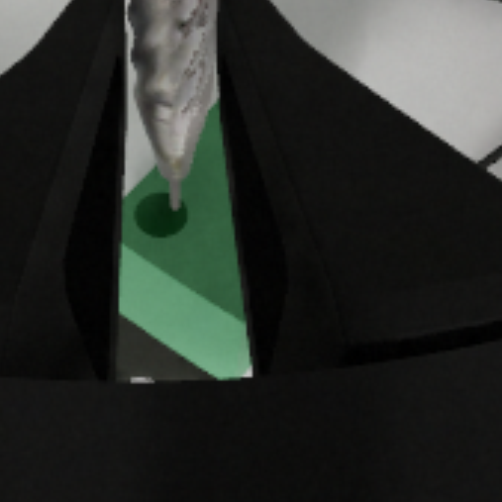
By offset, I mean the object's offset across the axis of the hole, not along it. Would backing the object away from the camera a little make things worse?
No
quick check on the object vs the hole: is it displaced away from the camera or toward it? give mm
toward the camera, 4.7 mm
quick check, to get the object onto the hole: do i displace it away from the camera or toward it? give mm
away from the camera, 4.7 mm
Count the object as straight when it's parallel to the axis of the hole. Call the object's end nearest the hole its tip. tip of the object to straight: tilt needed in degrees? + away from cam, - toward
-4°
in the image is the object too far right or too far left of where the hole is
too far right
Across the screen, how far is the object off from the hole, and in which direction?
3.4 mm to the right
